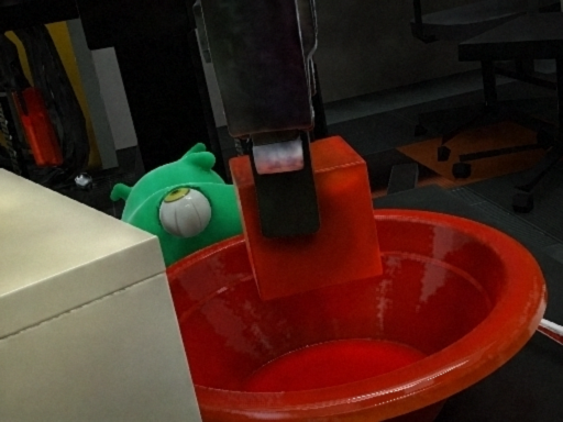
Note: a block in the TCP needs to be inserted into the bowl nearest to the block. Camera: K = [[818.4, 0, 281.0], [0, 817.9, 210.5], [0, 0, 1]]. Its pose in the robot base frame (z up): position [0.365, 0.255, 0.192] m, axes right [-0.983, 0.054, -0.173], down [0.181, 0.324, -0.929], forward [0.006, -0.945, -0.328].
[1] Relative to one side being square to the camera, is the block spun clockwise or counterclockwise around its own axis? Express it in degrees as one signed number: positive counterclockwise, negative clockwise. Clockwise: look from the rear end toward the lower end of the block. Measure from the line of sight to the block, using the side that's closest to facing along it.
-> 6
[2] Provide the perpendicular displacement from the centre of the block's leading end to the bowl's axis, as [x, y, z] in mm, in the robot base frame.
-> [0.2, 2.1, 0.0]
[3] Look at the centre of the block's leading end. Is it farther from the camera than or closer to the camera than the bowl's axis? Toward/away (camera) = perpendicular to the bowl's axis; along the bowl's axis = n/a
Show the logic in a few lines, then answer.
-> Lower end at x=312, y=268, bowl at x=316, y=288
Gap along the axis ≈ 8.4 mm
Pushed straight in, it lands at x=316, y=286
Its miss has a component of 2.2 px farther from the camera
Scale that way ≈ 1.04 px/mm
Offset = 2.2 / 1.04 = 2.1 mm
So: Farther
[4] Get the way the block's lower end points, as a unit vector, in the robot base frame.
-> [-0.01, 0.01, -1.00]
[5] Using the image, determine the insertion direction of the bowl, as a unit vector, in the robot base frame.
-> [0.00, 0.00, -1.00]
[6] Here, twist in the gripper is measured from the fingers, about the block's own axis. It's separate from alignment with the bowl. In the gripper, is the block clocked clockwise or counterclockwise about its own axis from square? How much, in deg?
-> Counterclockwise, 11°
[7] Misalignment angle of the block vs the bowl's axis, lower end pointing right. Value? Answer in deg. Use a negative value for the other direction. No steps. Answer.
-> 0
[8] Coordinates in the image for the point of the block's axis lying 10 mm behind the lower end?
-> x=308, y=245
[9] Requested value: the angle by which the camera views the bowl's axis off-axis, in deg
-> 65°
